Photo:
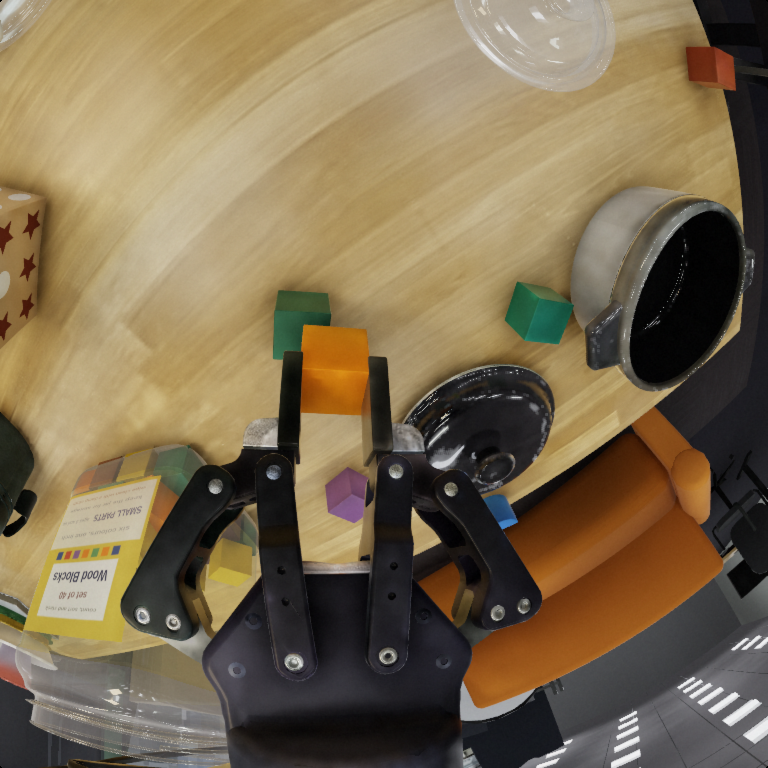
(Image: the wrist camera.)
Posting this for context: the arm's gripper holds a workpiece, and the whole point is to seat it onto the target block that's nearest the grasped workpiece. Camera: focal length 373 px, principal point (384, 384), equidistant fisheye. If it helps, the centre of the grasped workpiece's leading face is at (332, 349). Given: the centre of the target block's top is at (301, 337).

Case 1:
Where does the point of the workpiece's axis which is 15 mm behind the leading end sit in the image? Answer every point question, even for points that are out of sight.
(332, 374)
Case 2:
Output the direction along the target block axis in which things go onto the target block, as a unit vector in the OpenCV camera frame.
[-0.19, -0.58, 0.80]
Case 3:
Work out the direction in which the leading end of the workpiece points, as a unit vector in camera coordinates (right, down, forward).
[-0.10, -0.74, 0.66]
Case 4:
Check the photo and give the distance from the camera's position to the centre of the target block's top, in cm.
17.1 cm
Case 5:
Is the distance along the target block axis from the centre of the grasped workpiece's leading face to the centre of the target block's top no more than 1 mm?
no
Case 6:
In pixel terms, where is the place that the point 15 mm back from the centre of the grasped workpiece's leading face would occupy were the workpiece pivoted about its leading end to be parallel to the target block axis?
(335, 368)
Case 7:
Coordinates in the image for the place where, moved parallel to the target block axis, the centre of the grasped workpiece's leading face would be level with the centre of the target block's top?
(330, 337)
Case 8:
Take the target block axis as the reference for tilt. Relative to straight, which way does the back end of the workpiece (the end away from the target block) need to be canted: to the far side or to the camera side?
Camera side
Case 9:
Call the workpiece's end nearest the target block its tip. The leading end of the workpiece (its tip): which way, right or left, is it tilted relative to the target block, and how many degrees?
Right, 4.4°
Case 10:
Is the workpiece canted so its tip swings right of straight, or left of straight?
Right
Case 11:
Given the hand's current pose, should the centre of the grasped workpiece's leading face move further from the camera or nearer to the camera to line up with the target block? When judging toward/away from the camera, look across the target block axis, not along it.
nearer
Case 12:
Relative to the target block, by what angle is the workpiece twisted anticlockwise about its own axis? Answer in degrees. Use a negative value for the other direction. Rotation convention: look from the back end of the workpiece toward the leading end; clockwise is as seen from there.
1.0
